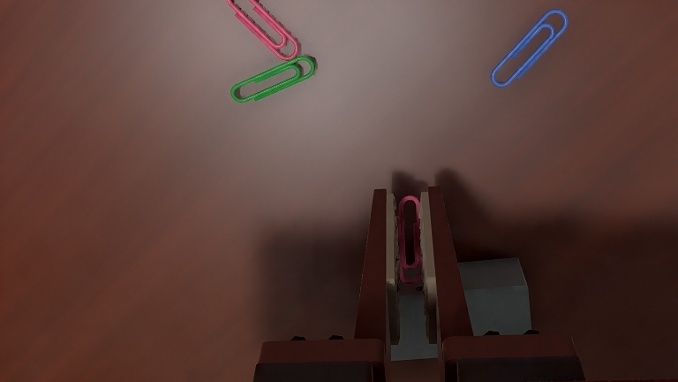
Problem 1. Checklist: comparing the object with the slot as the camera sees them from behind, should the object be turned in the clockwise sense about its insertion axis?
Yes
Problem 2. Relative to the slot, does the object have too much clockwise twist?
No.
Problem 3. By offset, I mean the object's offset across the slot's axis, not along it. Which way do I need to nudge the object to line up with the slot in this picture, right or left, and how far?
Right, 6.3 mm
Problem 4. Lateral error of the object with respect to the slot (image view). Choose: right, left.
Left
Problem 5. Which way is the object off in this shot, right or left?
It's off to the left.
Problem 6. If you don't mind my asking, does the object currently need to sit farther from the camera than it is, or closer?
closer
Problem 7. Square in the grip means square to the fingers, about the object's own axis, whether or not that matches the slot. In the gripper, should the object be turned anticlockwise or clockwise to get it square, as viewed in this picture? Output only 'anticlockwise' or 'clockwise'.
clockwise
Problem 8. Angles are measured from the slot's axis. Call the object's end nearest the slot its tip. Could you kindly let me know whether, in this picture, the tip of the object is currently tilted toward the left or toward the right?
The tip is tilted toward the left.
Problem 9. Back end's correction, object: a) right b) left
b
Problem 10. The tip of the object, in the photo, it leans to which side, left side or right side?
left
